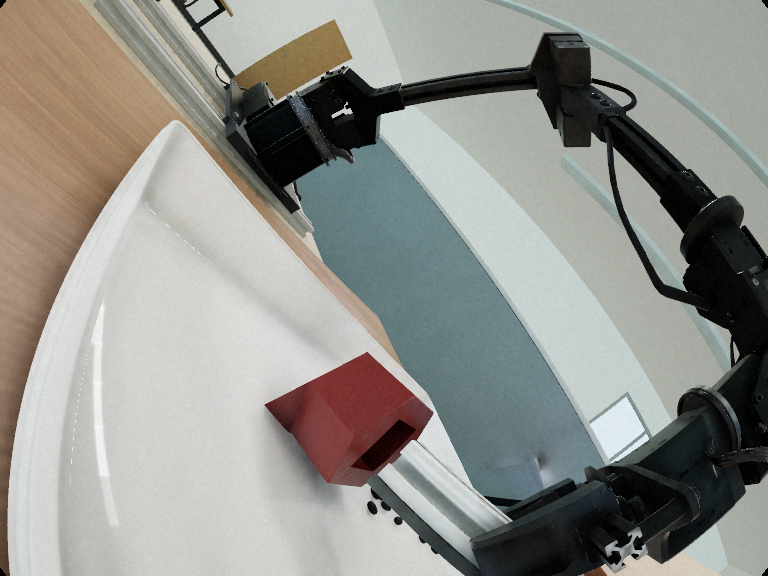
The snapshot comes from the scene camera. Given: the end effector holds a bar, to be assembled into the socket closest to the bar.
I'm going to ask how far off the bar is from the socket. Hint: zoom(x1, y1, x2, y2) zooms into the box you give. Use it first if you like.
zoom(320, 350, 510, 540)
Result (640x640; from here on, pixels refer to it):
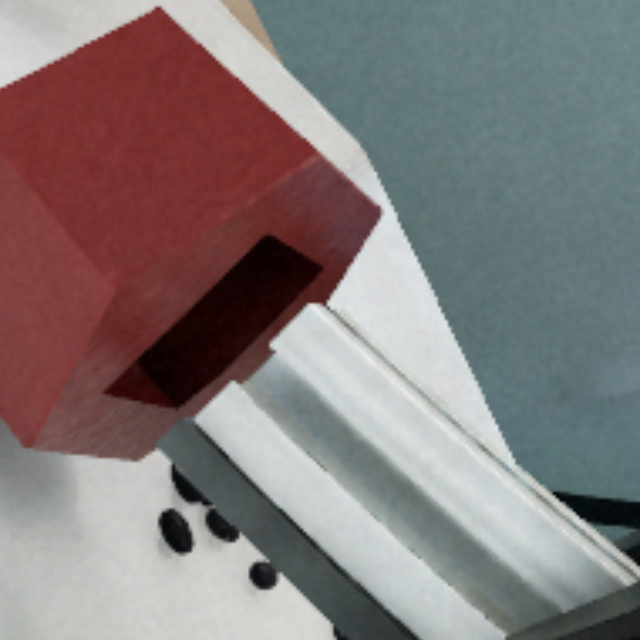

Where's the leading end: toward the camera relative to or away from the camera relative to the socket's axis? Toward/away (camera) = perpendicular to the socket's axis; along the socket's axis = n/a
toward

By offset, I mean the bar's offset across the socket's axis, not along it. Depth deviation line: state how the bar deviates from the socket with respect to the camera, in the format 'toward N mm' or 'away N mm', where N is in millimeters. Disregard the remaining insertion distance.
toward 2.2 mm

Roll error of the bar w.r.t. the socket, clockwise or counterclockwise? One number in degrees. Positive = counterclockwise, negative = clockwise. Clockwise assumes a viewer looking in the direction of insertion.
+1

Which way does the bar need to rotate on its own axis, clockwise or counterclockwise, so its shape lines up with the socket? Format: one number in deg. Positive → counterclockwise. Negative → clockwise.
-1

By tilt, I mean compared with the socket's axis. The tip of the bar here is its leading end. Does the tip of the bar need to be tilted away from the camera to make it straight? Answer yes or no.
yes

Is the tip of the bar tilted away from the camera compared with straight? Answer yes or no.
no

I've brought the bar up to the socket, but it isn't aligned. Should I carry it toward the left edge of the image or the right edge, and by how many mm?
The right edge, 0.9 mm

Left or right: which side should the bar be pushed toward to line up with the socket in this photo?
right

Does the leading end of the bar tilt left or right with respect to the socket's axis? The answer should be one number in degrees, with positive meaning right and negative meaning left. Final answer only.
-1
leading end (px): [252, 372]
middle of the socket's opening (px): [220, 329]
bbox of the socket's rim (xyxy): [100, 230, 325, 410]
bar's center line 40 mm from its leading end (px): [489, 592]
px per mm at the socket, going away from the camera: 2.8
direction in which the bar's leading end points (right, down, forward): [-0.67, -0.51, 0.54]
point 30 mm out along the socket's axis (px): [382, 491]
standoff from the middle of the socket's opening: 8.2 mm
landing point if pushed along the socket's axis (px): [211, 329]
